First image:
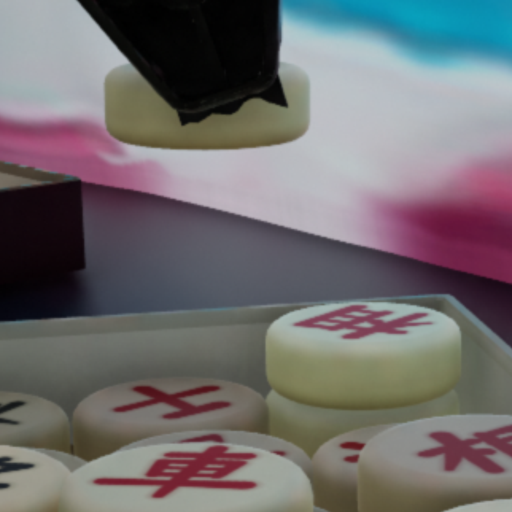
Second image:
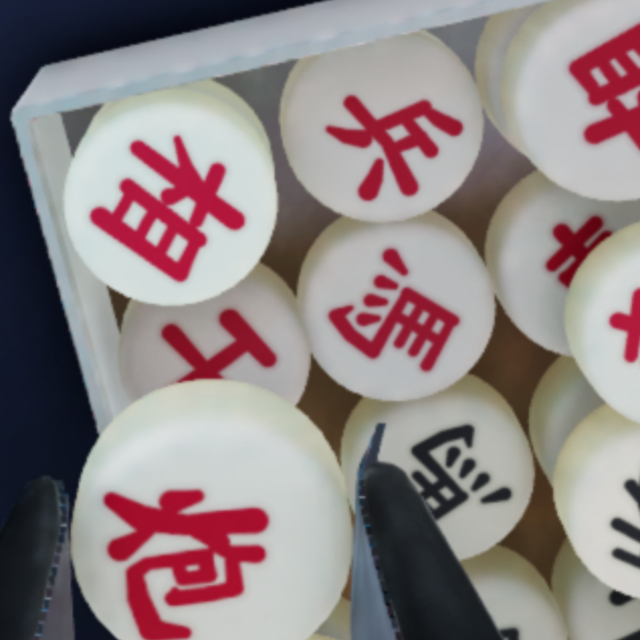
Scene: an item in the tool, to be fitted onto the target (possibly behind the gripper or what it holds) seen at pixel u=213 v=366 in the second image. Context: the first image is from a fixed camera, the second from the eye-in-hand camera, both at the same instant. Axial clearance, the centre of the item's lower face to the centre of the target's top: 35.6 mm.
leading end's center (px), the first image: (208,137)
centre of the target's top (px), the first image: (170,400)
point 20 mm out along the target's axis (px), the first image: (165,255)
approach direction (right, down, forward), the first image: [0.02, 0.97, 0.25]
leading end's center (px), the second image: (212,493)
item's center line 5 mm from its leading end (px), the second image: (211,526)
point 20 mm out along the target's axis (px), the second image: (213,456)
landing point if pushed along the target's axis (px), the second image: (212,323)
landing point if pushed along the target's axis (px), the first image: (216,399)
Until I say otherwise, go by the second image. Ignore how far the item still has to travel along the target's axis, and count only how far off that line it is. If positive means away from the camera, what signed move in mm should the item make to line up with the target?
+6.2 mm
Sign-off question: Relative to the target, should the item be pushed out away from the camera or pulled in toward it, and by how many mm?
Out away from the camera, 6.2 mm
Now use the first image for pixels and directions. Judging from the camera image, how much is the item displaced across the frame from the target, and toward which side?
6.2 mm toward the right
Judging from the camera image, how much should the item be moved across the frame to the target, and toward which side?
6.2 mm toward the left
